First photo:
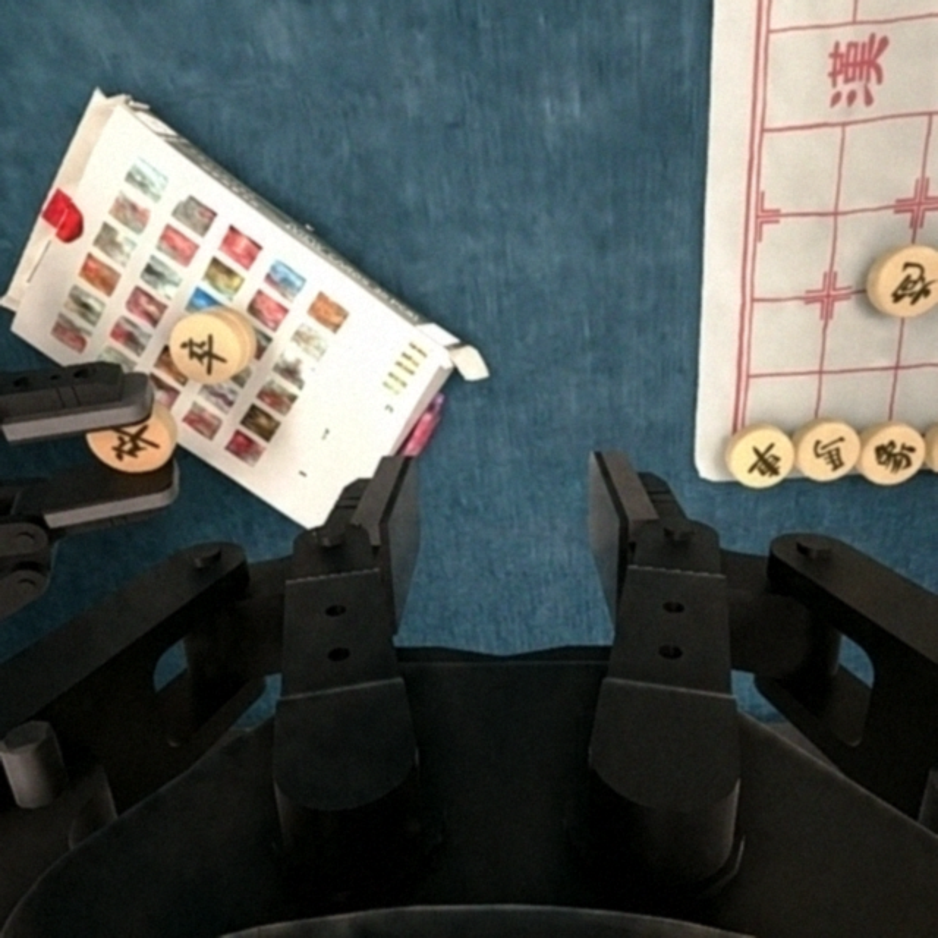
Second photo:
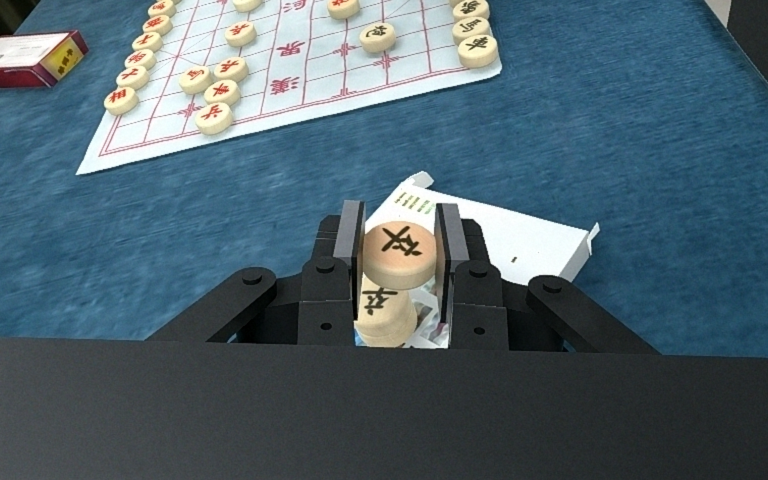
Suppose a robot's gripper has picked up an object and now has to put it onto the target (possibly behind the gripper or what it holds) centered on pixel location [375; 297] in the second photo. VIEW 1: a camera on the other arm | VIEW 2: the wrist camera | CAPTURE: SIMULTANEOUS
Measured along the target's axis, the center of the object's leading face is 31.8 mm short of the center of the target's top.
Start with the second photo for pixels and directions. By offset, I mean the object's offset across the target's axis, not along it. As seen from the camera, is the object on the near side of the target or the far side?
near

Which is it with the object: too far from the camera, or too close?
Too close to the camera, 17 mm.

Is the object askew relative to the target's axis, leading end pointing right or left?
Left

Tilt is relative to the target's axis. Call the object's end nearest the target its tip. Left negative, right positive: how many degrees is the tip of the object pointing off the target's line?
-16.5°
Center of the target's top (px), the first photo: (203,350)
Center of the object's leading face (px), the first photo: (137,424)
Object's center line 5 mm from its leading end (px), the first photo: (133,433)
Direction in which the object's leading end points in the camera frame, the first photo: [-0.09, -0.59, 0.80]
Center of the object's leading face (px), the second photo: (398,265)
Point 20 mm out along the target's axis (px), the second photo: (361,266)
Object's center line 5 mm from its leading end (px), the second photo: (399,254)
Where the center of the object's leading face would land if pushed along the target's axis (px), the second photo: (418,317)
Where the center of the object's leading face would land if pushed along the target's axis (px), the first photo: (177,397)

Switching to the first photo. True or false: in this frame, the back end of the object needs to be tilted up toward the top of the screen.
True

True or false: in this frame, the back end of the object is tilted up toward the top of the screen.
False

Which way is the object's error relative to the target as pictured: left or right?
Left
